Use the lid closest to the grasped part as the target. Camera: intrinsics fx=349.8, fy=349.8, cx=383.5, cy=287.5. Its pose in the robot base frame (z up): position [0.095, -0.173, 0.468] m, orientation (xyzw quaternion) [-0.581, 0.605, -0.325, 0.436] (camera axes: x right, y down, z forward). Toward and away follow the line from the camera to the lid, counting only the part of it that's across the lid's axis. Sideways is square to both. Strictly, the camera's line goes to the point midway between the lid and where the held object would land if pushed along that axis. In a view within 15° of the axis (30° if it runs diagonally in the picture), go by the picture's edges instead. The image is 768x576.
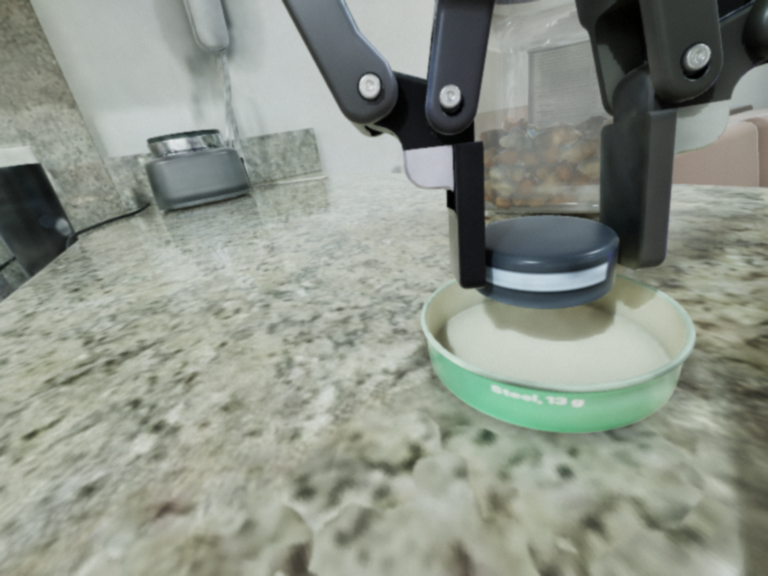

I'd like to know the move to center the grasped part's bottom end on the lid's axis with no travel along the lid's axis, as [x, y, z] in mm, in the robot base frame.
[-3.8, 0.3, 0.0]

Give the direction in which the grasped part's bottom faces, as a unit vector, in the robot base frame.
[0.02, 0.00, -1.00]

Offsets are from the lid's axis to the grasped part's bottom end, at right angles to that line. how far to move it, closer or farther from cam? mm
closer, 3.7 mm

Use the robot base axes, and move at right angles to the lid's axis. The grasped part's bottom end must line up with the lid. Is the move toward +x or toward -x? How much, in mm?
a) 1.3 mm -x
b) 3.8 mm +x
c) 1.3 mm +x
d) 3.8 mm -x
d

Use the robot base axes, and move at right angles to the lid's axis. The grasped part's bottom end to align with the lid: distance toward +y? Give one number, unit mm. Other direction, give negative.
0.3

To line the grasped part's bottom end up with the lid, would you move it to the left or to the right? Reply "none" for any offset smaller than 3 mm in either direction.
none
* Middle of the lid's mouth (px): (539, 306)
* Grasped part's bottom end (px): (537, 277)
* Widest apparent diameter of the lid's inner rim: 261 px
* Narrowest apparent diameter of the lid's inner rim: 117 px
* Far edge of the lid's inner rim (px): (540, 264)
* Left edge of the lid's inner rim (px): (429, 301)
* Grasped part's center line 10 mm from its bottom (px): (538, 247)
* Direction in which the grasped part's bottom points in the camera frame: [0.15, 0.89, 0.43]
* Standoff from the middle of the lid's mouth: 8.4 mm
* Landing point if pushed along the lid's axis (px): (536, 301)
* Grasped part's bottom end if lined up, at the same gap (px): (540, 282)
